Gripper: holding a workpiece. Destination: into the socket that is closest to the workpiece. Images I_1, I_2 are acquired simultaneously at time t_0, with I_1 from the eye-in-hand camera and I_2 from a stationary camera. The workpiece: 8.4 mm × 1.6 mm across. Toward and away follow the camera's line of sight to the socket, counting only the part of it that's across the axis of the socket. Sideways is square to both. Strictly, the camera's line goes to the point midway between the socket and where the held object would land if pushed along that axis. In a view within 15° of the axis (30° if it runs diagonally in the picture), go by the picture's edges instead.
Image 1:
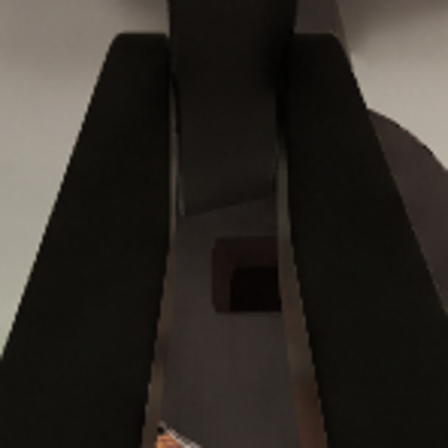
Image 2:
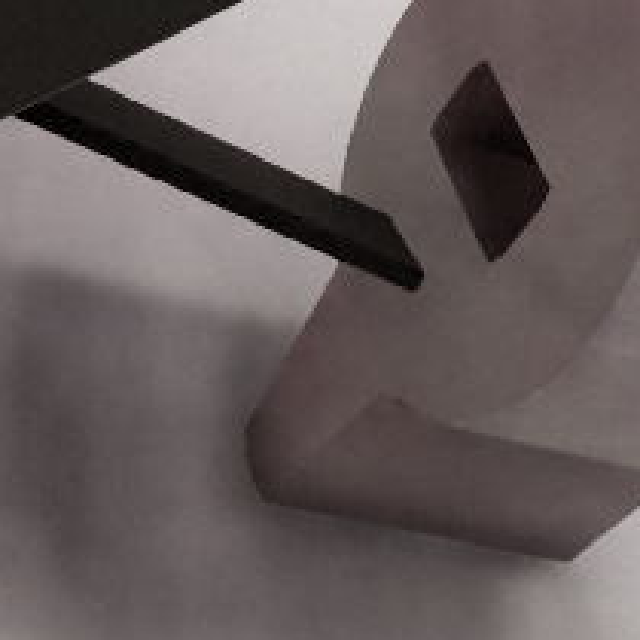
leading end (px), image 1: [224, 199]
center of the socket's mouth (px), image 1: [286, 273]
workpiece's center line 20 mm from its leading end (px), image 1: [227, 138]
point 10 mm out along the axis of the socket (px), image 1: [272, 244]
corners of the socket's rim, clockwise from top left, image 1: [211, 237], [362, 233], [362, 309], [210, 313]
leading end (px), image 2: [404, 255]
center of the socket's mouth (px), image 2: [487, 158]
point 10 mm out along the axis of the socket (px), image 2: [365, 122]
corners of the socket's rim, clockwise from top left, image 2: [483, 54], [553, 193], [490, 269], [427, 127]
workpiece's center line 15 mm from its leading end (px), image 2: [209, 167]
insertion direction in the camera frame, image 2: [0.87, 0.27, 0.42]
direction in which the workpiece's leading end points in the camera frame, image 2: [0.86, 0.41, 0.30]
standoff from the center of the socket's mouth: 5 mm
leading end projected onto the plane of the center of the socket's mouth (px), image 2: [463, 271]
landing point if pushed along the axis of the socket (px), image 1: [232, 214]
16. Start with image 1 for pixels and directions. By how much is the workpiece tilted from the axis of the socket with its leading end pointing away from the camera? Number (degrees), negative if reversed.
6.9
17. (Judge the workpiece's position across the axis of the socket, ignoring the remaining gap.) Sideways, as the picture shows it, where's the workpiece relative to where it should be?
Too far left
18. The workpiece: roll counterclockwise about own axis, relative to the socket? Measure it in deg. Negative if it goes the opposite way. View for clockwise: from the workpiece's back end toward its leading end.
14.8
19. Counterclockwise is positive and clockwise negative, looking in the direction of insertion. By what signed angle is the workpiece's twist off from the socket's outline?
+14.8°
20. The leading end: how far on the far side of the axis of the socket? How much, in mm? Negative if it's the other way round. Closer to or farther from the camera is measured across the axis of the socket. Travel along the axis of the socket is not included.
7
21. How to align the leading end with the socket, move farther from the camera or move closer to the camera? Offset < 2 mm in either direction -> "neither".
closer
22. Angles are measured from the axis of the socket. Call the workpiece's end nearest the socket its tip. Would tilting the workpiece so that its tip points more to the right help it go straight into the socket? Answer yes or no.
yes
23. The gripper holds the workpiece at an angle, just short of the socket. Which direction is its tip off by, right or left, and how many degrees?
Left, 7.5 degrees
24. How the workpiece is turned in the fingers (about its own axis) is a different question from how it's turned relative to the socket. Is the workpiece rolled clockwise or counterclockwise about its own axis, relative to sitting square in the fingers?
counterclockwise
